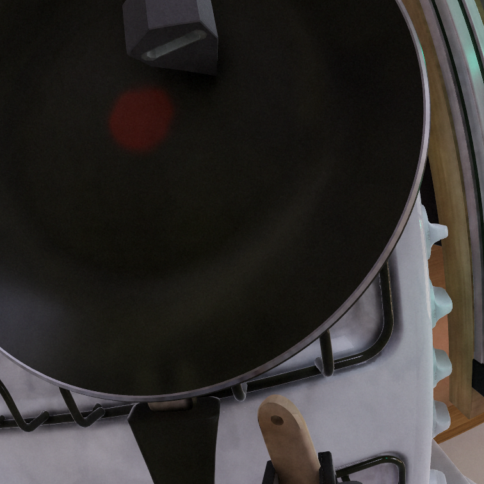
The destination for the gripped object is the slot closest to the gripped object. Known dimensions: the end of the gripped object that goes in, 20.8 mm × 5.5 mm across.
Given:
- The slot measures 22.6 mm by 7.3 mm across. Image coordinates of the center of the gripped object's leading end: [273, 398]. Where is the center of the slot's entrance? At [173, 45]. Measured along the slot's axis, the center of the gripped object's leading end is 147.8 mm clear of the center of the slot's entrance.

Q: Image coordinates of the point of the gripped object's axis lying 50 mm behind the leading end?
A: [299, 475]

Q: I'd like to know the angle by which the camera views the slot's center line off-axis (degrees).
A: 61°

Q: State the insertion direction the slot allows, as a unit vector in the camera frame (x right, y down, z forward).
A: [-0.21, -0.94, -0.27]

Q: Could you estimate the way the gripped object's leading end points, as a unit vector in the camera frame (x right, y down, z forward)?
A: [-0.22, -0.94, -0.27]

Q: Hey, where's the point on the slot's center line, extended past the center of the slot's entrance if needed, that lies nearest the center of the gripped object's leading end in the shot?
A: [259, 394]

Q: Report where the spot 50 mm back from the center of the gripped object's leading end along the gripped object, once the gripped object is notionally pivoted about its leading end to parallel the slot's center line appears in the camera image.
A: [299, 475]

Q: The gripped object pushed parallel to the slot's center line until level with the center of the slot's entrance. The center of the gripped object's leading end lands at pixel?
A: [185, 35]

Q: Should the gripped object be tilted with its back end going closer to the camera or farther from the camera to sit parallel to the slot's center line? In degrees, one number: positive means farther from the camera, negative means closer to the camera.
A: 0

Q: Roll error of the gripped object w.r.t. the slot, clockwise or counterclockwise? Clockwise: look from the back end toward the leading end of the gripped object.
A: counterclockwise

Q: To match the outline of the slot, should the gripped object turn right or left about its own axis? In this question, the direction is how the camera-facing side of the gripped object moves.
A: right

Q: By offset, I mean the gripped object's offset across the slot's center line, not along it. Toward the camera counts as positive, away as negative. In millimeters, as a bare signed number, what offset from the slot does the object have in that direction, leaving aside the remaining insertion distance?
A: 6.2

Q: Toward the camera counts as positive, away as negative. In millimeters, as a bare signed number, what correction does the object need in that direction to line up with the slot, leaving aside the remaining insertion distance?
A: -6.2

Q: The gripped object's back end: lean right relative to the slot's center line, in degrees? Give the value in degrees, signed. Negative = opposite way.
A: 1
